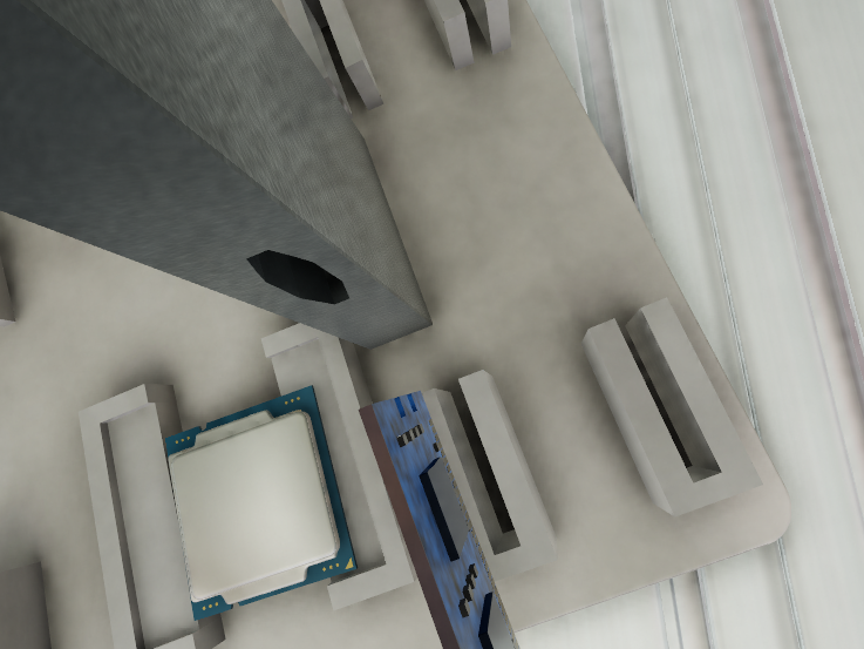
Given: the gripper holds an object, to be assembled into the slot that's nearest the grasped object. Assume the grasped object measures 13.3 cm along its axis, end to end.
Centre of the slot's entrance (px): [306, 281]
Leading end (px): [395, 398]
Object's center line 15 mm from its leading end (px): [446, 534]
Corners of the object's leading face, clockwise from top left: [358, 409], [371, 404], [420, 390], [411, 394]
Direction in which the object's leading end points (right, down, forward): [-0.36, -0.89, 0.29]
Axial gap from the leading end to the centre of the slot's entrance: 20 mm
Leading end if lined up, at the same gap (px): [350, 423]
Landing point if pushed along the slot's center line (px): [342, 241]
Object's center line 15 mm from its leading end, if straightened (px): [442, 538]
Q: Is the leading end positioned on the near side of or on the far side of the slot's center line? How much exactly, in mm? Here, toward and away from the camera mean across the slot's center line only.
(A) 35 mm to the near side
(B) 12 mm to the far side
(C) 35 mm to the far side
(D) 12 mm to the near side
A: D
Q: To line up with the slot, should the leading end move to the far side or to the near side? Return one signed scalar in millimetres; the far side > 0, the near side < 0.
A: 12
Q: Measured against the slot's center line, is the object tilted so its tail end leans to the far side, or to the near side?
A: Far side
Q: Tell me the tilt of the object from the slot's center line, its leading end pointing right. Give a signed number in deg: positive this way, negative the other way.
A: -2
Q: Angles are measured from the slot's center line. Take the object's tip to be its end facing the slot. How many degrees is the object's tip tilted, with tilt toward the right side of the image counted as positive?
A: -2°
